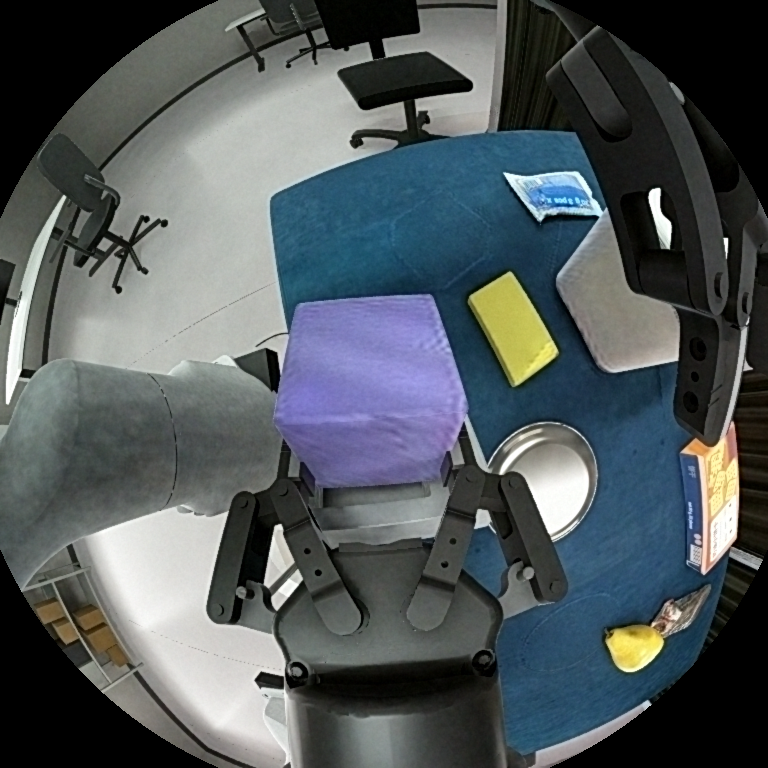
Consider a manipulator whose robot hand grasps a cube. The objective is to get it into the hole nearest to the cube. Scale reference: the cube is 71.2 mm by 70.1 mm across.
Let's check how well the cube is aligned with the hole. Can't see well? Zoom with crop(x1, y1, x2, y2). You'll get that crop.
crop(230, 270, 540, 580)
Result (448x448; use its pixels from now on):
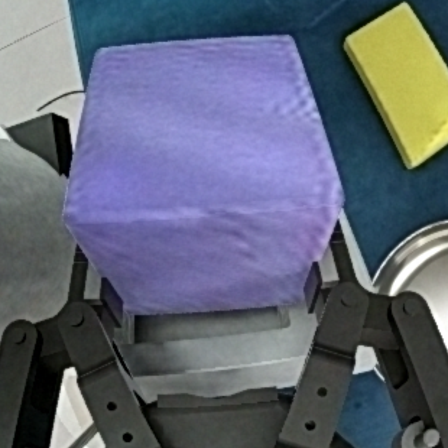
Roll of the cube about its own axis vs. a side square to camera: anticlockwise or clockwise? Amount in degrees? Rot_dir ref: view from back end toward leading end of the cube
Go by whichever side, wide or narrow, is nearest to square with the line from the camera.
2° clockwise
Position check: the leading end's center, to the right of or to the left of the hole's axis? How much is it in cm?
0.7 cm right
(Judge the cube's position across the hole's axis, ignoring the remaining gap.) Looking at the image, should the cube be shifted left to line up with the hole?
Yes
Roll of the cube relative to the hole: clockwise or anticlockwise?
clockwise
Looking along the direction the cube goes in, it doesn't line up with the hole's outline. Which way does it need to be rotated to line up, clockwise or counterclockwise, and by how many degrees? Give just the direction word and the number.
counterclockwise 2
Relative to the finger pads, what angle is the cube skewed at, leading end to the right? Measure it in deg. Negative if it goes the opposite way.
-1
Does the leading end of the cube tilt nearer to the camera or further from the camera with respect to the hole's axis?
further
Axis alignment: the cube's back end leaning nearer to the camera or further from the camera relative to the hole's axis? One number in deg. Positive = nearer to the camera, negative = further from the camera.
10
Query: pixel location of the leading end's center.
(209, 232)
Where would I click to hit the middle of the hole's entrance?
(198, 266)
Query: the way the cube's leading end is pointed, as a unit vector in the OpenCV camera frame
[0.02, 0.62, 0.78]
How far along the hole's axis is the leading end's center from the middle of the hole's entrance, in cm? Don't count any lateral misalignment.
2.0 cm
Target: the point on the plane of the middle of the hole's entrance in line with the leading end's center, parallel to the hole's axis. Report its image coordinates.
(212, 260)
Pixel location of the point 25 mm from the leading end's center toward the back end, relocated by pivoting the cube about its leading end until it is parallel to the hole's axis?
(204, 190)
